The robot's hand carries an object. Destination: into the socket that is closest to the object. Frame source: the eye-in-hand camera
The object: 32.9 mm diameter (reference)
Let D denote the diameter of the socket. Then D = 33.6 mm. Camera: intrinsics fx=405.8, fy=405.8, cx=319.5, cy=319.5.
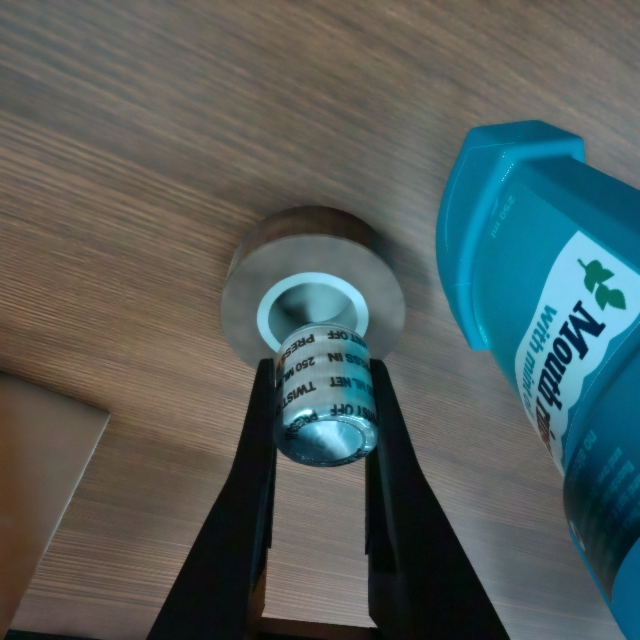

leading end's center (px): (323, 352)
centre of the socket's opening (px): (312, 321)
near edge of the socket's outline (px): (311, 282)
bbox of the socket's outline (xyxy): [268, 282, 357, 354]
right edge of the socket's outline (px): (357, 320)
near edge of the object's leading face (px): (322, 319)
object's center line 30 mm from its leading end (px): (325, 423)
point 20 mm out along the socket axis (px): (313, 356)
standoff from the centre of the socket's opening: 0.0131 m
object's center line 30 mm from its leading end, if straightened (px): (325, 418)
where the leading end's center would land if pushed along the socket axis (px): (322, 330)
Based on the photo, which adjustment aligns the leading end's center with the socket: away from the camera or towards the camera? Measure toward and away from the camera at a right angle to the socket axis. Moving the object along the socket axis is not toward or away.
towards
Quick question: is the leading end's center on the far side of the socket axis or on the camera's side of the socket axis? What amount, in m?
far side, 0.0045 m
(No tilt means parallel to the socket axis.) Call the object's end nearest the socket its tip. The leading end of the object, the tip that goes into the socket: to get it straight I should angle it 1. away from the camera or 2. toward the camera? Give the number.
1
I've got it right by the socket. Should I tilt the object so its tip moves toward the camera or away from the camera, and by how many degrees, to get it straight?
Tip away from the camera, 5°
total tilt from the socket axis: 5°
